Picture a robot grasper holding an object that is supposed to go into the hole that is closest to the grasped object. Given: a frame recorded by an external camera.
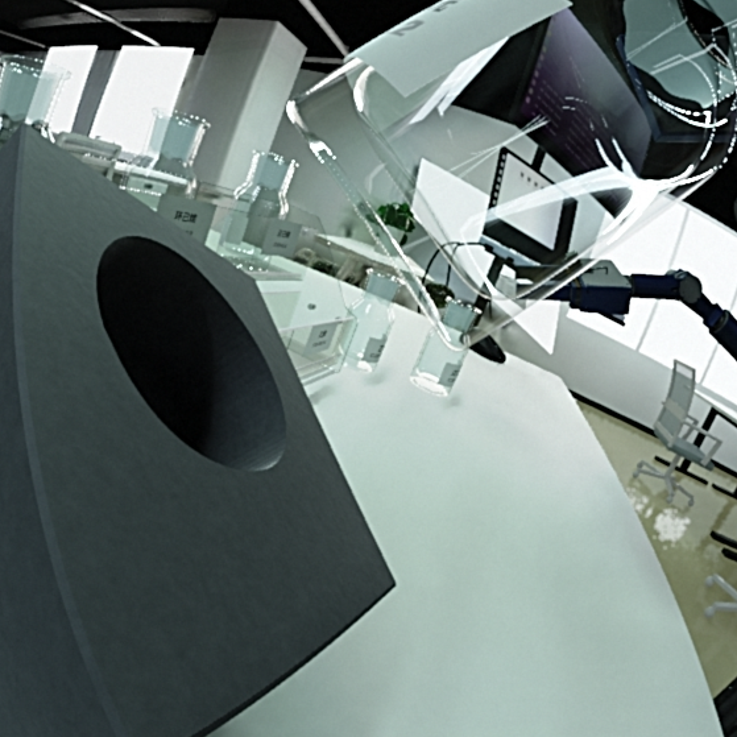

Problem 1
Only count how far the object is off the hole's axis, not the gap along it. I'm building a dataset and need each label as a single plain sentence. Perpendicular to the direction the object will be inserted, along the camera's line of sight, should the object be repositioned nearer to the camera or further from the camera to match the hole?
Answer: It should be repositioned further from the camera.
